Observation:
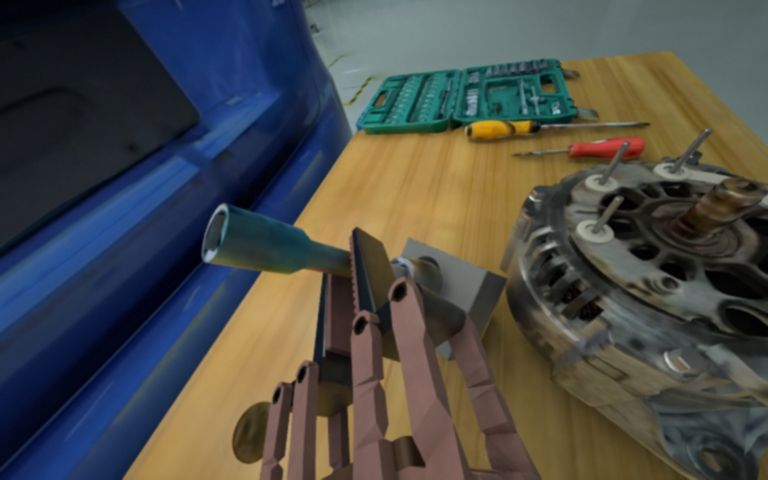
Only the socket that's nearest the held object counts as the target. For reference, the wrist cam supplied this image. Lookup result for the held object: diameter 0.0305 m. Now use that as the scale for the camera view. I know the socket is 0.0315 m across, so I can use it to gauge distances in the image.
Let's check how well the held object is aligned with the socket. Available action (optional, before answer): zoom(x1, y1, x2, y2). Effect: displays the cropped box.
zoom(320, 200, 530, 410)
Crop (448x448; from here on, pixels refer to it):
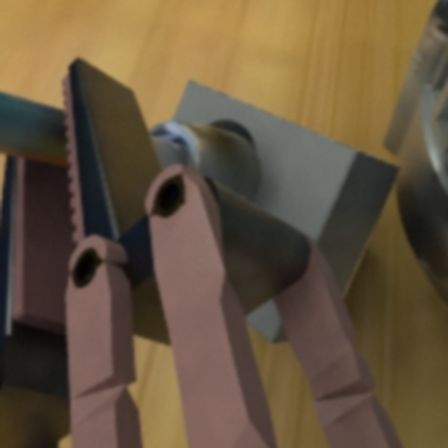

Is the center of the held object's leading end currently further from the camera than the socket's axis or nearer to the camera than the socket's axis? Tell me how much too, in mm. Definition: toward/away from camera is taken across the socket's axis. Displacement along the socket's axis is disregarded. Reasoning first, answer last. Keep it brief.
Leading end at (225, 174), socket at (221, 160)
Gap along the axis ≈ 3.7 mm
Pushed straight in, it lands at (230, 175)
Its miss has a component of 12.6 px nearer to the camera
Scale that way ≈ 2.19 px/mm
Offset = 12.6 / 2.19 = 5.8 mm
Answer: 5.8 mm nearer

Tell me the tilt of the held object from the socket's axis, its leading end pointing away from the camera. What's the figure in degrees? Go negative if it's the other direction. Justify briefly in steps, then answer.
If it were straight, the held object would be seen about 36° from end-on
It's seen about 32° from end-on
Its rear end leans 36 - 32 = 4° nearer to the camera, so its leading end points further from the camera
Answer: 4

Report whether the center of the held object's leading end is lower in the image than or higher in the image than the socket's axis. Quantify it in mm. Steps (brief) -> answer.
Leading end at (225, 174), socket at (221, 160)
Gap along the axis ≈ 3.7 mm
Pushed straight in, it lands at (230, 175)
Its miss has a component of 12.5 px toward the bottom of the picture
Scale that way ≈ 2.66 px/mm
Offset = 12.5 / 2.66 = 4.7 mm
Answer: 4.7 mm lower

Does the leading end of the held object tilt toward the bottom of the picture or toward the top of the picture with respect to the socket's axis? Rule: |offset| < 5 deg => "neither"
neither
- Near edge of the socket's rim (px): (256, 168)
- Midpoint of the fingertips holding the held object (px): (72, 119)
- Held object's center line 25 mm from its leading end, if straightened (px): (181, 164)
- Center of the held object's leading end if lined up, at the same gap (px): (215, 158)
